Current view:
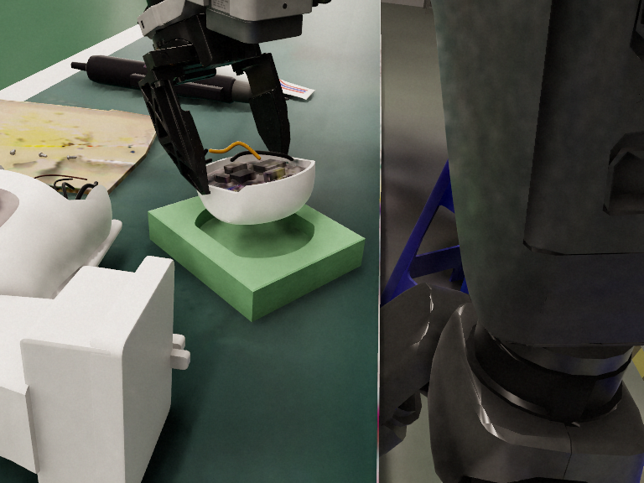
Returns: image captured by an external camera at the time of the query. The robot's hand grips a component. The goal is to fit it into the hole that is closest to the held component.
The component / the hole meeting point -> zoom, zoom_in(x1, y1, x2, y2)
zoom_in(170, 120, 400, 350)
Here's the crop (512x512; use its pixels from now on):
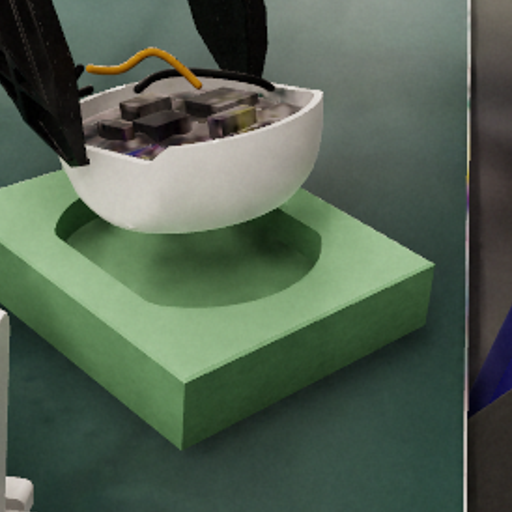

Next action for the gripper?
Swing the component's back end 11° to the right and 9° toward the viewer, pivoting on its leading end. Move the component 3 mm to the left and 4 mm toward the viewer. Then push it straight in.
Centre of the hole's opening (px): (190, 234)
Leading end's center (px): (200, 196)
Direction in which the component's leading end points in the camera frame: [0.10, 0.91, 0.40]
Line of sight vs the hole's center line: 60°
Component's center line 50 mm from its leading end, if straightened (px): (207, 42)
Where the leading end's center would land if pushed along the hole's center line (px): (198, 228)
